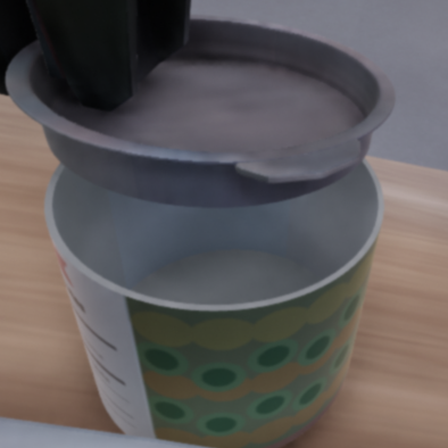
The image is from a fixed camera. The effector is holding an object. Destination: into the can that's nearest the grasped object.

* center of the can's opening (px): (229, 185)
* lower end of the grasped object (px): (221, 121)
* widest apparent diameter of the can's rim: 326 px
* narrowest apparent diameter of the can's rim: 199 px
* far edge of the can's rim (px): (227, 104)
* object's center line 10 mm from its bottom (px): (219, 72)
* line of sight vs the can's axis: 51°
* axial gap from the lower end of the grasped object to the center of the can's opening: 10.3 mm
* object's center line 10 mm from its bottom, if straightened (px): (220, 75)
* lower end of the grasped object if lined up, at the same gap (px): (228, 143)
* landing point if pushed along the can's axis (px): (222, 162)

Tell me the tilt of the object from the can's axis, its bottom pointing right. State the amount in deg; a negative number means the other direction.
0

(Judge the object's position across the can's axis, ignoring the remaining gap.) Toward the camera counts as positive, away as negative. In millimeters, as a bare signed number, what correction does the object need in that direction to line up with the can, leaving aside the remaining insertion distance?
7.6

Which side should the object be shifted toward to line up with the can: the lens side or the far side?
the lens side

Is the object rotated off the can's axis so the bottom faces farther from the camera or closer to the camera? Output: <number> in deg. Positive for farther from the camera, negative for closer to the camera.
-6

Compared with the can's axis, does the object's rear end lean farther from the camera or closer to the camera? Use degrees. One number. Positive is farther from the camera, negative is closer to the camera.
+6
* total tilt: 6°
